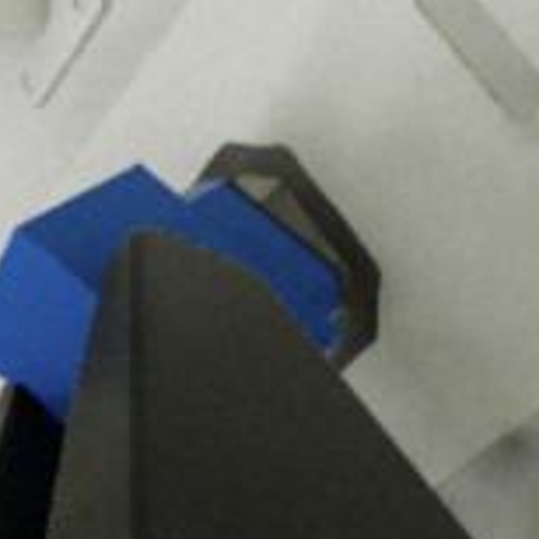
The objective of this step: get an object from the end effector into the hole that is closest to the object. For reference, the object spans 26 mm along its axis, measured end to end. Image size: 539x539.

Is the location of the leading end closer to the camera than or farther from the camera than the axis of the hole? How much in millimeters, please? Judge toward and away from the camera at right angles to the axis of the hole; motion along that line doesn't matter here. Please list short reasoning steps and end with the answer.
Leading end at [263, 255], hole at [282, 258]
Gap along the axis ≈ 7.5 mm
Pushed straight in, it lands at [309, 241]
Its miss has a component of 30.2 px closer to the camera
Scale that way ≈ 8.8 px/mm
Offset = 30.2 / 8.8 = 3.4 mm
=> 3.4 mm closer
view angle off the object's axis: 34°
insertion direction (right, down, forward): [0.60, -0.25, 0.76]
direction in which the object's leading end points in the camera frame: [0.48, -0.40, 0.78]
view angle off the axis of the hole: 36°
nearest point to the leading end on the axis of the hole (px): [236, 273]
